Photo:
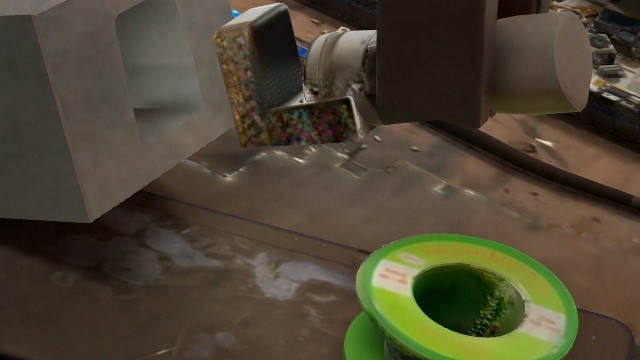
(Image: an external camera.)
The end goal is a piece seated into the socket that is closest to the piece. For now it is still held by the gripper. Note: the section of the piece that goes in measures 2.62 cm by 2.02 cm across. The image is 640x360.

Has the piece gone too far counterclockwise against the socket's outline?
No

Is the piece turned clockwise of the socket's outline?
Yes.

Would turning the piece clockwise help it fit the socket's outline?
No.

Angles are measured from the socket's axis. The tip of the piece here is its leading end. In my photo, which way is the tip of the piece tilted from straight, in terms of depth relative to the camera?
Toward the camera

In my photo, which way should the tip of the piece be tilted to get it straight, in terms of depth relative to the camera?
Away from the camera

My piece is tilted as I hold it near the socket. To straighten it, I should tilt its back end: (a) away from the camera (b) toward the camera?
b

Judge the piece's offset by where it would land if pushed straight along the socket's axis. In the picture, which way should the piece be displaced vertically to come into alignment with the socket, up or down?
Up

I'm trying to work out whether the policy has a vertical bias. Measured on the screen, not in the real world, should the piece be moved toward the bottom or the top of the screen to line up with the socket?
Top

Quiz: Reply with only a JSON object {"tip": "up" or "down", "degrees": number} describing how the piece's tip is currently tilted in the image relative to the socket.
{"tip": "down", "degrees": 4}

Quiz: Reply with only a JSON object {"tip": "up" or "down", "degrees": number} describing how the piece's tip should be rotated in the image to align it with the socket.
{"tip": "up", "degrees": 4}

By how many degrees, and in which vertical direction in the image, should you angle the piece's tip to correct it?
4° up

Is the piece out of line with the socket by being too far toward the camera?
Yes

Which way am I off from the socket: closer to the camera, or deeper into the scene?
Closer to the camera.

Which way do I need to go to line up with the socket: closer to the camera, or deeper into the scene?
Deeper into the scene.
